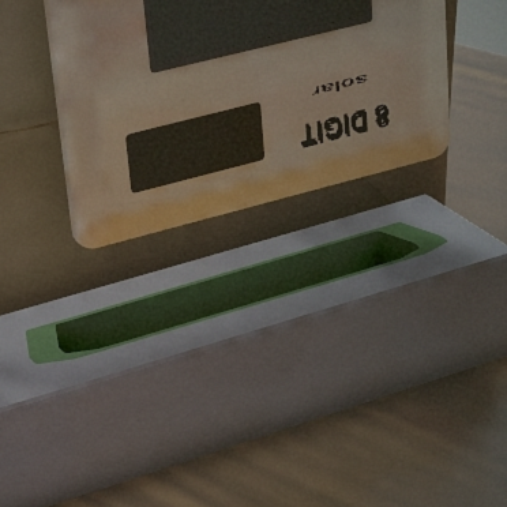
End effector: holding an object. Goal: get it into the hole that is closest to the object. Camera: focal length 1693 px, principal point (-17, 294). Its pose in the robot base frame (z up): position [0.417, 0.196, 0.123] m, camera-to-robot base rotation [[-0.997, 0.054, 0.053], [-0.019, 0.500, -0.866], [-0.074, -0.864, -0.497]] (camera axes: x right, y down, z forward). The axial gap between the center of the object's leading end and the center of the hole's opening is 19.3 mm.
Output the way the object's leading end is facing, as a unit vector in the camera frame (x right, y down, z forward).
[0.13, 0.92, 0.36]
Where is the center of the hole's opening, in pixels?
(238, 289)
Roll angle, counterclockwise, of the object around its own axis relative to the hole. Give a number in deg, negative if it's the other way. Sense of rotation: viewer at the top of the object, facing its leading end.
-1
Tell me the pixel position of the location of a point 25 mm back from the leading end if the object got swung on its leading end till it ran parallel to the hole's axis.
(266, 17)
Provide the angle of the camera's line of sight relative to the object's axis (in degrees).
71°
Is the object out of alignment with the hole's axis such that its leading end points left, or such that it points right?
right
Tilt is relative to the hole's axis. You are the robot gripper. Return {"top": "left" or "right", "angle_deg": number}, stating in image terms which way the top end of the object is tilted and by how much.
{"top": "left", "angle_deg": 5}
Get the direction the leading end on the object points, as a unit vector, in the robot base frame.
[-0.07, 0.14, -0.99]
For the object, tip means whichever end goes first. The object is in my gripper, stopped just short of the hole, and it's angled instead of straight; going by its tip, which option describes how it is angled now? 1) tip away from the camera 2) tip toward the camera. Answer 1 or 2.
2
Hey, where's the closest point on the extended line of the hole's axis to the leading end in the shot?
(238, 165)
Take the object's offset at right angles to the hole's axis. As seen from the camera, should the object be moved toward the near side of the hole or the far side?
far
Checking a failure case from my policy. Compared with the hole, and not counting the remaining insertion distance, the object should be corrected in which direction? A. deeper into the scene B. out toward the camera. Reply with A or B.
A
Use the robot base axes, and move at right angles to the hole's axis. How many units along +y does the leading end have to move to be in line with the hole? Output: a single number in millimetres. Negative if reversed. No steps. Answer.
-10
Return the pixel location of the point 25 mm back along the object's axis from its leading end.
(249, 9)
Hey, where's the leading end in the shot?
(264, 198)
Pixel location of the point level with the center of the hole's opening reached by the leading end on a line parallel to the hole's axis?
(263, 325)
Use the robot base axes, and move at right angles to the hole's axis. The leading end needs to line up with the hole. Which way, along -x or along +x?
+x
